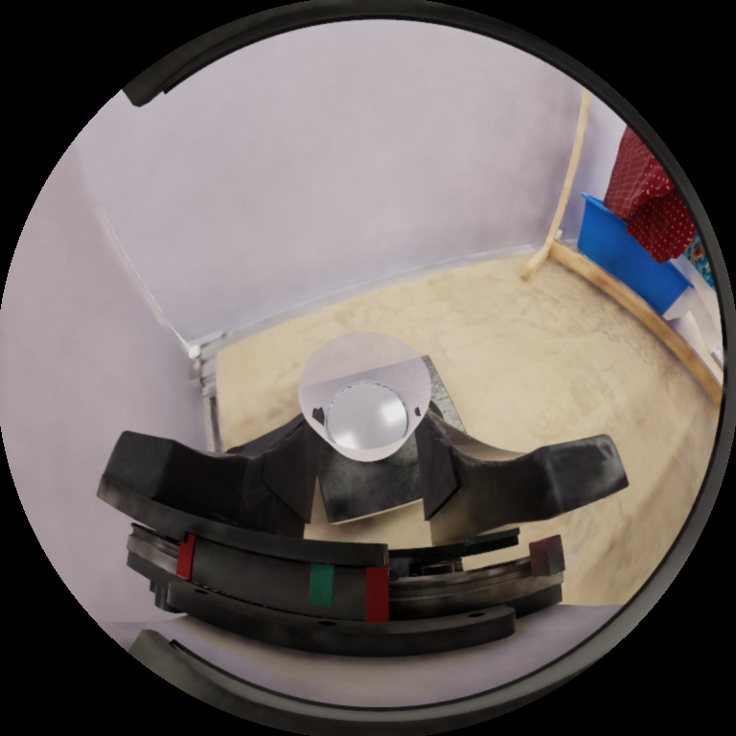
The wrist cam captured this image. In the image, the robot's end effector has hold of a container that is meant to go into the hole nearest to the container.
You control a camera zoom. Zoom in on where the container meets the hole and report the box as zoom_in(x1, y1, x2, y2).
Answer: zoom_in(230, 330, 480, 580)
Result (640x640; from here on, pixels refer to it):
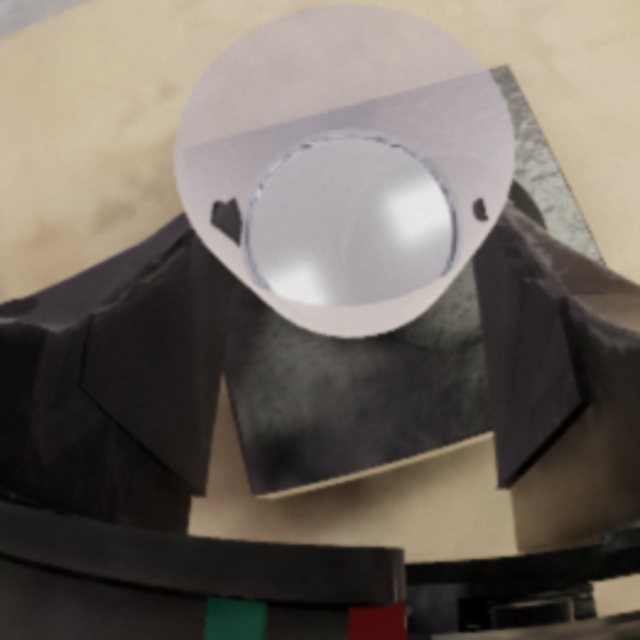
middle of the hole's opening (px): x=447, y=246
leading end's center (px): x=351, y=228
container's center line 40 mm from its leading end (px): x=344, y=151
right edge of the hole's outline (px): x=551, y=248
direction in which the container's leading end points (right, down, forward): [0.03, 0.53, 0.85]
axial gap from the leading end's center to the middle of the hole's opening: 18.8 mm
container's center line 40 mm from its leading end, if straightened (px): x=340, y=142
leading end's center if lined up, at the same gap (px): x=454, y=217
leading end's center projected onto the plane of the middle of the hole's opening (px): x=354, y=257
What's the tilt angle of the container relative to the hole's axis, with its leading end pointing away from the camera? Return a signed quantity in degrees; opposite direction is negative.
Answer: 3
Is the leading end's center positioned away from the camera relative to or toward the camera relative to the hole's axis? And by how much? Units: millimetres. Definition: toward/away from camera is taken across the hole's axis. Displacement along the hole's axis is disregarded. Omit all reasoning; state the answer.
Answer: toward, 4.1 mm
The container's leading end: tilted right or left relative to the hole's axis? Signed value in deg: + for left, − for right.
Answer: 1
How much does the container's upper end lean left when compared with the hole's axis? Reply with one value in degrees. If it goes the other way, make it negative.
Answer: -1
